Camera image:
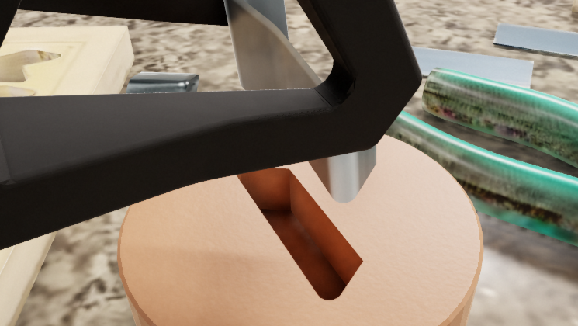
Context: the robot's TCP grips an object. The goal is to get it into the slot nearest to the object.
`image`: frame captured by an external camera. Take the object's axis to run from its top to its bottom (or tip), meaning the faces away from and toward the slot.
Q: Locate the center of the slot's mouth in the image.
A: (298, 219)
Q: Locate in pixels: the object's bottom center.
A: (306, 125)
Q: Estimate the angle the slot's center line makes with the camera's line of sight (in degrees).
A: 47°
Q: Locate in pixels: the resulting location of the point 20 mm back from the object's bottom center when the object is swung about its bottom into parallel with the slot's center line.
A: (304, 33)
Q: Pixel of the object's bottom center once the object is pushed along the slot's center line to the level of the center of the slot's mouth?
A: (308, 215)
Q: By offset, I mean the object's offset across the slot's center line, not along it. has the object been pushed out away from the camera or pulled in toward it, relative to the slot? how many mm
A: pushed out away from the camera, 1.3 mm
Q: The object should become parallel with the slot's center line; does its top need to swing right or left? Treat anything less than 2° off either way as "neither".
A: Right
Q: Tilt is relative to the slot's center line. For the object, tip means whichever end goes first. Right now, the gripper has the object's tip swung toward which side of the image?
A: Right
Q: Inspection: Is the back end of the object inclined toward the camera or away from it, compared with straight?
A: The back end is inclined 4° toward the camera.
